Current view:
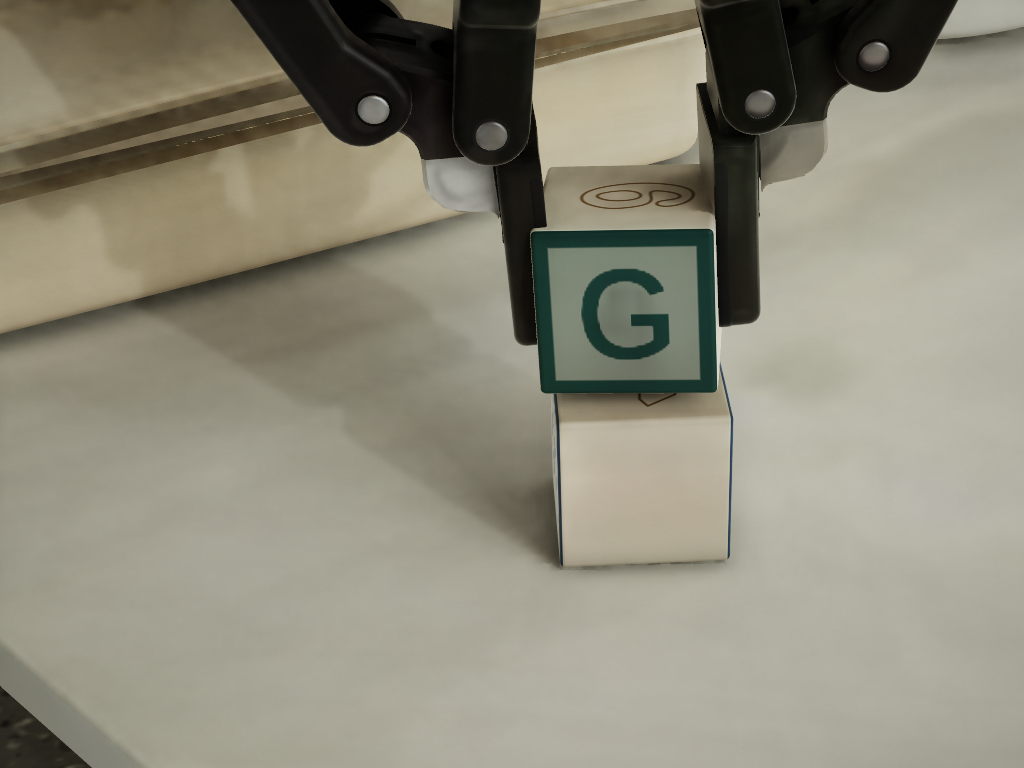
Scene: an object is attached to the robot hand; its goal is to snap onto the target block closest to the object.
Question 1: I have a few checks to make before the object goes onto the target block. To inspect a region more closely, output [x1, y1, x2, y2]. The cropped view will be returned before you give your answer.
[450, 150, 820, 520]
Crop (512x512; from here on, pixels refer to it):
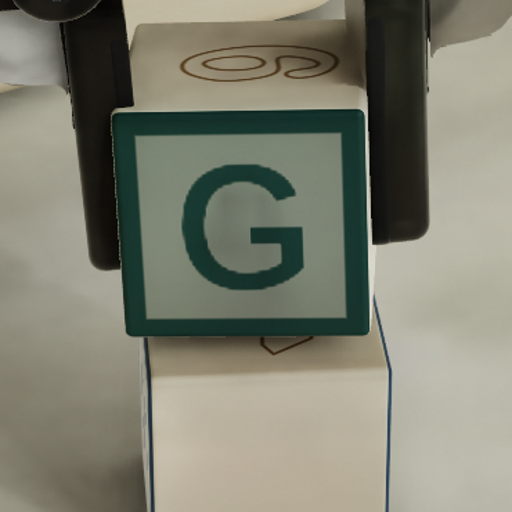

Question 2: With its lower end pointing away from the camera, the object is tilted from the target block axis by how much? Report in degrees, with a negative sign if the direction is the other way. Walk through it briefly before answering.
If it were straight, the object would be seen about 60° from end-on
It's seen about 64° from end-on
Its tail end leans 64 - 60 = 4° away from the camera, so its lower end points toward the camera
So: -4

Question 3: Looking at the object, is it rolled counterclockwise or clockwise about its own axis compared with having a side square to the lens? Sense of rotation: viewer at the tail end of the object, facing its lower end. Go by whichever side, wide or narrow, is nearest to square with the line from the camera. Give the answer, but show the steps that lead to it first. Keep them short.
Across its lower end, its midline runs from (136, 285) to (374, 283)
Square to the camera, that would run from (136, 290) to (374, 279)
So it's rolled about 5° clockwise
So: Clockwise

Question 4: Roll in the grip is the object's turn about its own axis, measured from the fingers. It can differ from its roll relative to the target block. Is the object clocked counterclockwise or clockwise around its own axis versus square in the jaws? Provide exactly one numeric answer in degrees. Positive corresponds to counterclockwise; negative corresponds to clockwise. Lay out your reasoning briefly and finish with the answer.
Across its lower end, its midline runs from (136, 285) to (374, 283)
Square in the fingers, that would run from (136, 293) to (373, 276)
So it's rolled about 8° clockwise
So: -8

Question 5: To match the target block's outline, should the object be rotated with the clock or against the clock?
against

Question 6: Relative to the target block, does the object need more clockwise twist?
No.

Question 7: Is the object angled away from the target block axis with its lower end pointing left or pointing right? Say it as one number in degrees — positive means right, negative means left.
2

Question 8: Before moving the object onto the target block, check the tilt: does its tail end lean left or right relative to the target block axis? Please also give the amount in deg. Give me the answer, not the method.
Left, 2°

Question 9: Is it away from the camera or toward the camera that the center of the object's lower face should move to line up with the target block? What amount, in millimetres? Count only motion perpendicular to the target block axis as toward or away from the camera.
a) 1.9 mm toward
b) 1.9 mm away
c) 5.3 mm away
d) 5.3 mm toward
a

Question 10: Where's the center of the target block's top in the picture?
(260, 312)

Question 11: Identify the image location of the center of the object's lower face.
(254, 284)

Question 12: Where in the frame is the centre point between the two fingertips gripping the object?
(256, 217)

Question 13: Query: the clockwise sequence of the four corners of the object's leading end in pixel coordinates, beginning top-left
(148, 235), (377, 232), (370, 338), (124, 340)

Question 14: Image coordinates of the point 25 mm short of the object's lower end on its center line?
(246, 101)

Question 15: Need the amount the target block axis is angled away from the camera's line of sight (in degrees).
59°

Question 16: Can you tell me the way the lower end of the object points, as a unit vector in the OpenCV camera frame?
[0.07, 0.89, 0.45]

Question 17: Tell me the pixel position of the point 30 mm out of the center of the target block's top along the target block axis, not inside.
(259, 98)

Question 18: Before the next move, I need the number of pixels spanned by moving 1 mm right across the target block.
8.0

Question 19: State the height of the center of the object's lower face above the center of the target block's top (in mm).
2.9 mm

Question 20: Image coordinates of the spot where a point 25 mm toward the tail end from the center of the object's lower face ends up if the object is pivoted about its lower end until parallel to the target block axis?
(254, 106)

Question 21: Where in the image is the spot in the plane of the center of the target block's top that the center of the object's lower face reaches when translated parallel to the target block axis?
(255, 304)
